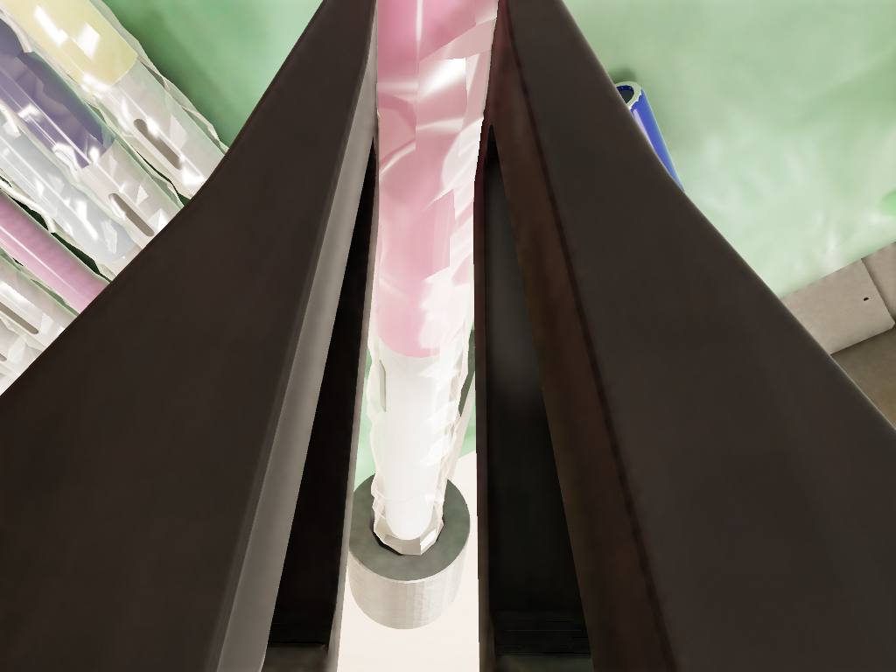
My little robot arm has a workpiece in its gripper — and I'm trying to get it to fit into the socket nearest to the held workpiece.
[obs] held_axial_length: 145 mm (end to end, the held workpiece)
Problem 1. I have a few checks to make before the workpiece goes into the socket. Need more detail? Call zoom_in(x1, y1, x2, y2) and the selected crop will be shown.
zoom_in(290, 300, 590, 600)
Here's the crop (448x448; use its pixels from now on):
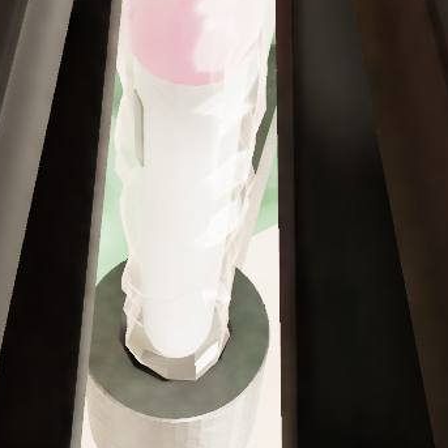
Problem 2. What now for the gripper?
Tilt the workpiece's tail end 5° to the far side, pivoting on its leading end. Shift the workpiece 2.8 mm to the far side. Then slide it straight in.
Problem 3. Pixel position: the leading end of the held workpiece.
(177, 333)
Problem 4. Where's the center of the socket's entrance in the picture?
(175, 327)
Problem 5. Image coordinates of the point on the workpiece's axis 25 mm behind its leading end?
(180, 267)
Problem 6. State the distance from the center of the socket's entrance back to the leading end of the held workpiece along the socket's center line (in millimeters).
3.5
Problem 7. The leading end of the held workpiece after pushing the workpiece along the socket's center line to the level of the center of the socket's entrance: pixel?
(177, 343)
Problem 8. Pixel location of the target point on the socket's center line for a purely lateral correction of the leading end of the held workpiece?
(176, 317)
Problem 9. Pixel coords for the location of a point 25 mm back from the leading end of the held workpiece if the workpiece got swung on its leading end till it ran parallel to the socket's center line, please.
(180, 252)
